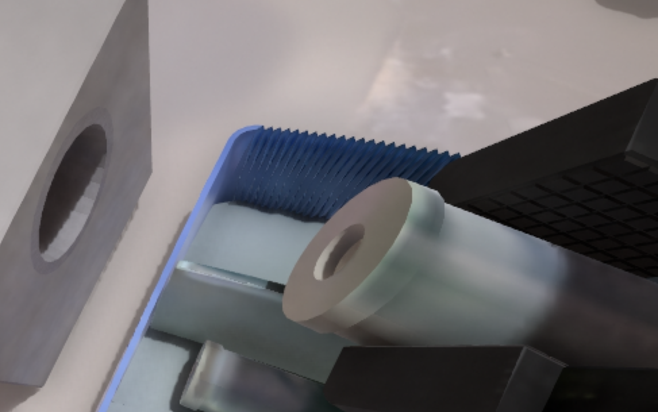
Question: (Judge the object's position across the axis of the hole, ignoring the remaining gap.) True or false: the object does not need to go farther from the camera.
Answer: False
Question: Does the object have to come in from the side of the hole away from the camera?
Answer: No
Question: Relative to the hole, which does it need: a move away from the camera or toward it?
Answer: away
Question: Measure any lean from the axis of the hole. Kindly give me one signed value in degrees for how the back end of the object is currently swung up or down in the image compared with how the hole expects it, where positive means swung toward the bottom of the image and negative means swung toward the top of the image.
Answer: +7°
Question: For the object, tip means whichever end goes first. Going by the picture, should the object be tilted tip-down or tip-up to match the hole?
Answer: tip-down
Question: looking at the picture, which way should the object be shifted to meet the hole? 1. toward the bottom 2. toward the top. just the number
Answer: 1
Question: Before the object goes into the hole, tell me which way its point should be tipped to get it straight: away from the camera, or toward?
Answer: Away
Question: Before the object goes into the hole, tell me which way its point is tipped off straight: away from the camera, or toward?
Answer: Toward
